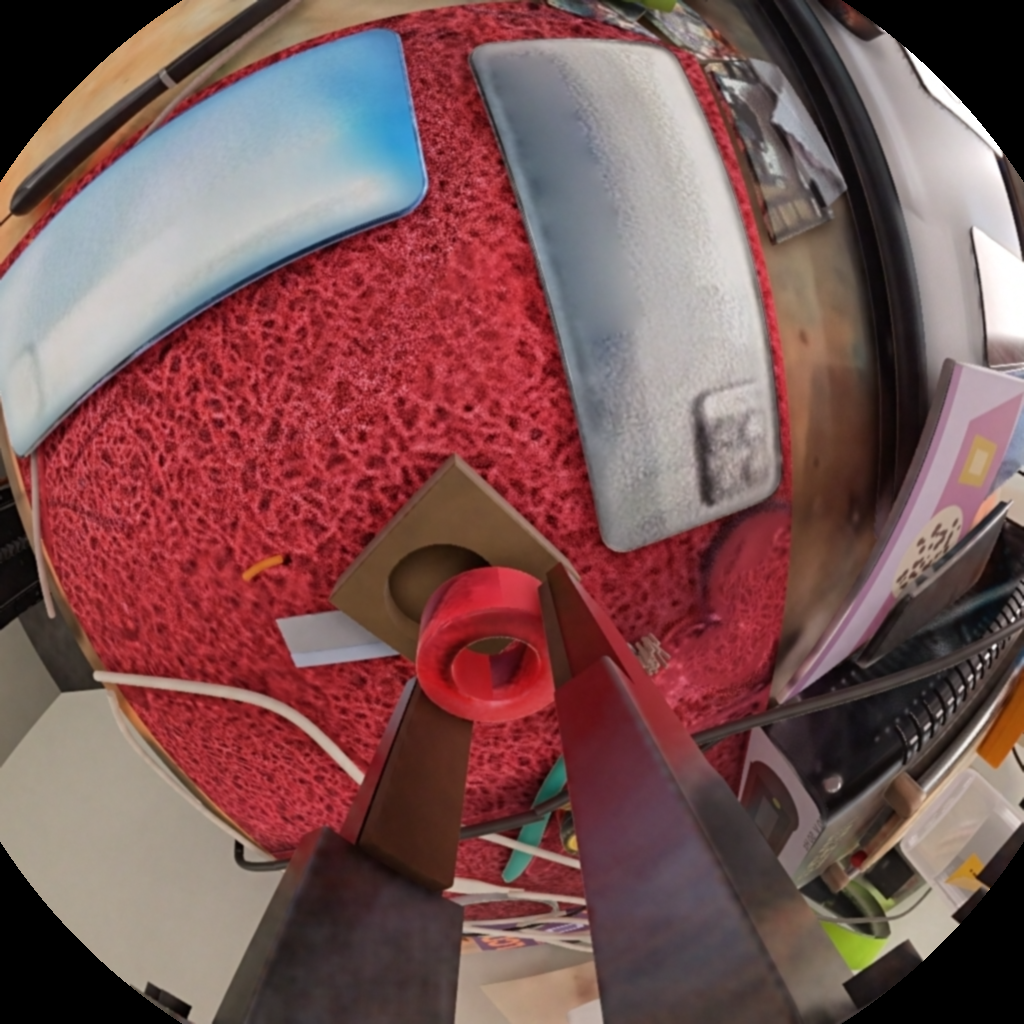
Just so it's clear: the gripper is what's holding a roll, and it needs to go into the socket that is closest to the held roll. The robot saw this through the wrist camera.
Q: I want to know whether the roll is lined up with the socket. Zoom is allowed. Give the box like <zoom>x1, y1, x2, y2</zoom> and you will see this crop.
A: <zoom>290, 430, 620, 760</zoom>
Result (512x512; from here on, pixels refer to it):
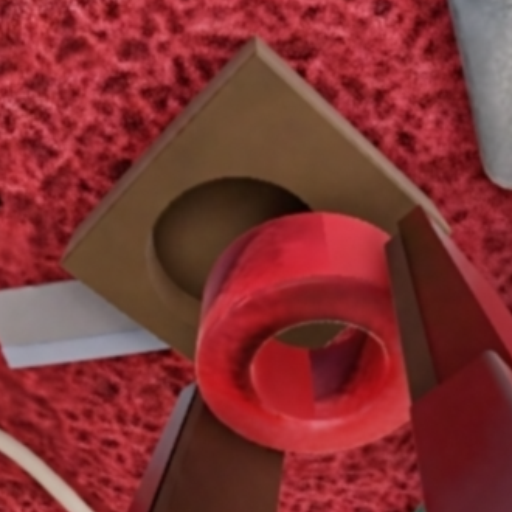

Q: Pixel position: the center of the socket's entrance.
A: (238, 262)

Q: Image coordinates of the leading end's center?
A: (312, 304)

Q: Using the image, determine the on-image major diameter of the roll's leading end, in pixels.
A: 216 px

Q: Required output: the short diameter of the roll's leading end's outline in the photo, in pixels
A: 171 px

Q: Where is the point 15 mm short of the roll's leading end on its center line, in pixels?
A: (320, 375)

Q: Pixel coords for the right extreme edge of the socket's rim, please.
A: (329, 253)

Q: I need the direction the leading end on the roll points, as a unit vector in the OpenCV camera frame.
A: [-0.11, -0.37, 0.92]

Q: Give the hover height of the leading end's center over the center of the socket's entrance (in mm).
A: 20 mm

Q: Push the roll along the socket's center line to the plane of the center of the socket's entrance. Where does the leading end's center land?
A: (299, 240)

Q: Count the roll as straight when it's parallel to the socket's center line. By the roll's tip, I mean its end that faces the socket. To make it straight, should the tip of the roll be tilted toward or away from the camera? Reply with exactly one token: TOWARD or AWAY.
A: AWAY

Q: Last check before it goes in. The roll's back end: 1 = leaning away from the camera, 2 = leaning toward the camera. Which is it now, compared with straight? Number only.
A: 1

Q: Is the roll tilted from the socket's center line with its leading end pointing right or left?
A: right

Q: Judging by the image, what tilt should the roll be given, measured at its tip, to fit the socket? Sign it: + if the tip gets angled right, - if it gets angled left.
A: -3°

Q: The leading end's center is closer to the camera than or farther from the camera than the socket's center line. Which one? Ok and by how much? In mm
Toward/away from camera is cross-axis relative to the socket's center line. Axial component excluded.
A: closer, 3 mm
